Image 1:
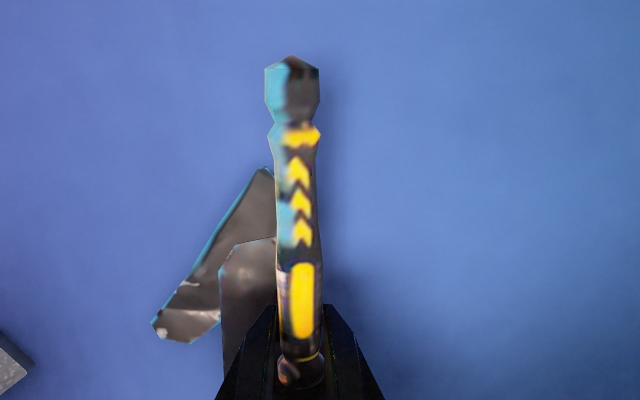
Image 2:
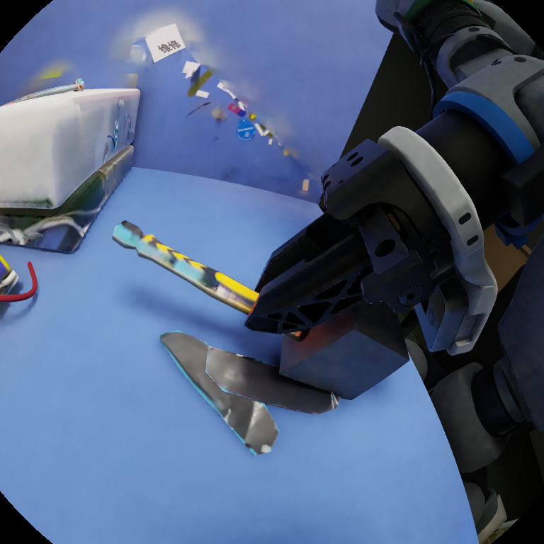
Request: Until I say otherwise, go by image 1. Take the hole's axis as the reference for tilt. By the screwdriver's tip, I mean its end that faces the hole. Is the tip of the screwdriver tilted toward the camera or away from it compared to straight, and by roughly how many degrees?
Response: Toward the camera, 2°
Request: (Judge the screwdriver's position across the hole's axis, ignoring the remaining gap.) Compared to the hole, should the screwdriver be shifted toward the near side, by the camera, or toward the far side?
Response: Toward the near side, 2.8 mm.
